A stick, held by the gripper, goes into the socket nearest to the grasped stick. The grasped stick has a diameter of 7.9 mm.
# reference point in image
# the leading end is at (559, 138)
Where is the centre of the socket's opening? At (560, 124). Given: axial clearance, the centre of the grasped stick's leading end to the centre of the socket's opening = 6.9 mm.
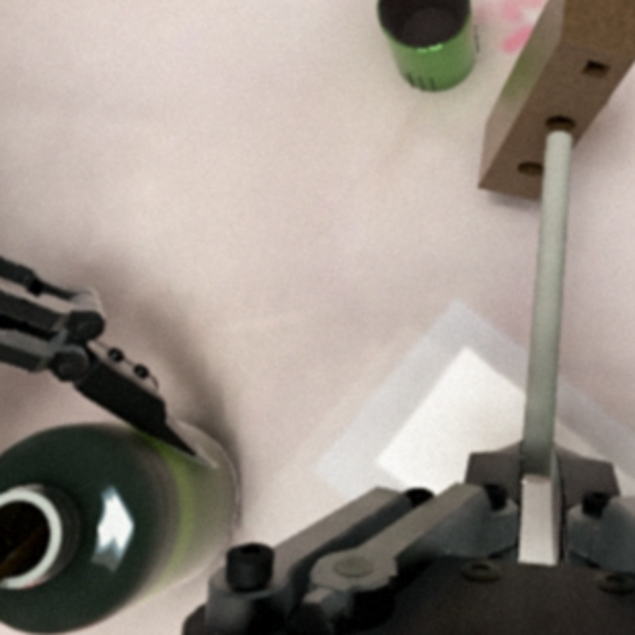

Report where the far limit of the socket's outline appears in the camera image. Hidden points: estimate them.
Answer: (559, 132)
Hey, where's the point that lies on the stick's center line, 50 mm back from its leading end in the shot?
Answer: (549, 283)
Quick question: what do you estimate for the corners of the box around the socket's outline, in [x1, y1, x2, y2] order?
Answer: [545, 115, 576, 132]
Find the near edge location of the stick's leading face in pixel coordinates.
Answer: (560, 130)
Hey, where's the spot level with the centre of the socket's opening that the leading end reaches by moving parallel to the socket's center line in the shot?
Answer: (561, 119)
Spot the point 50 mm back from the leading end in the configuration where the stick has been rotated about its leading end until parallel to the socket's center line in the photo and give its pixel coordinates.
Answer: (546, 289)
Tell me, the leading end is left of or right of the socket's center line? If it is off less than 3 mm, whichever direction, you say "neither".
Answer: neither
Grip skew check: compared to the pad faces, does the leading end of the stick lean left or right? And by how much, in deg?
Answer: Right, 1 deg
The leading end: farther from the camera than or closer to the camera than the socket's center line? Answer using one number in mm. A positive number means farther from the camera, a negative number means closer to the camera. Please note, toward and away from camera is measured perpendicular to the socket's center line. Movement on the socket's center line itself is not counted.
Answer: -2.9
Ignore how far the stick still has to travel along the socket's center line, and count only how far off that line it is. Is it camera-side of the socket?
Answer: Yes.
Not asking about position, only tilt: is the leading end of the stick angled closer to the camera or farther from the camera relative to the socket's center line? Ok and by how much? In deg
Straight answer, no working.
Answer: Farther, 5 deg
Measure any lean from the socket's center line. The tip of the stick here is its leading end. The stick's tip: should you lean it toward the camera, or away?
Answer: toward
